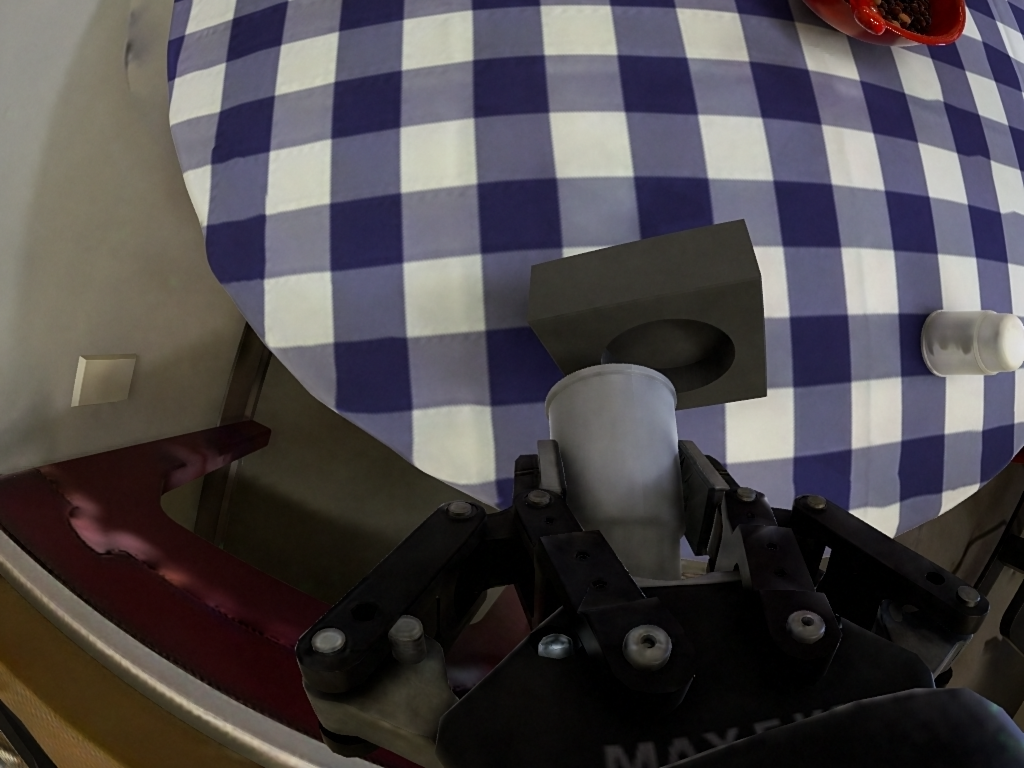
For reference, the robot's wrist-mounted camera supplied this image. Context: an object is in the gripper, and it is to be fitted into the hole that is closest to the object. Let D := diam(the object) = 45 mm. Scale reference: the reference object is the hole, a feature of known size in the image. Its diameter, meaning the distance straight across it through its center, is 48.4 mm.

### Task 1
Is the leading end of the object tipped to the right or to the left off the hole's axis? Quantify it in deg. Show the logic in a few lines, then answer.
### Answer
Leading end at (610, 403)
50 mm back along its center line: (621, 544)
If it were straight, that would be at (610, 547)
The difference has a component of 11.4 px to the right
At about 3.32 px/mm, that's 11.4 / 3.32 = 3.4 mm
Its tail end leans asin(3.4 / 50) = 4° that way, so its leading end points to the left
Answer: Left, 4 degrees
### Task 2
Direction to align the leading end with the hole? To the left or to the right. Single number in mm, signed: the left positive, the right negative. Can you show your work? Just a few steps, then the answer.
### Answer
Leading end at (610, 403), hole at (668, 360)
Gap along the axis ≈ 16.1 mm
Pushed straight in, it lands at (609, 363)
Its miss has a component of 58.9 px to the left
Scale that way ≈ 2.79 px/mm
Offset = 58.9 / 2.79 = 21.1 mm
Answer: -21.1
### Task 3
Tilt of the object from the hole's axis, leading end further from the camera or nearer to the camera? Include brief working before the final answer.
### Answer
Leading end at (610, 403)
50 mm back along its center line: (621, 544)
If it were straight, that would be at (610, 547)
The difference has a component of 2.7 px nearer to the camera
At about 0.76 px/mm, that's 2.7 / 0.76 = 3.6 mm
Its tail end leans asin(3.6 / 50) = 4° that way, so its leading end points further from the camera
Answer: Further
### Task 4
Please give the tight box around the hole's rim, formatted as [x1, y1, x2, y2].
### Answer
[601, 318, 734, 394]
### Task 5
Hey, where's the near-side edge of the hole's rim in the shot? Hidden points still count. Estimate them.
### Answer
(669, 318)
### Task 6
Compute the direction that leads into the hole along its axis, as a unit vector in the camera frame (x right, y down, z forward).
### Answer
[0.08, -0.86, 0.51]
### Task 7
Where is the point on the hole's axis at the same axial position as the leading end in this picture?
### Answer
(672, 400)
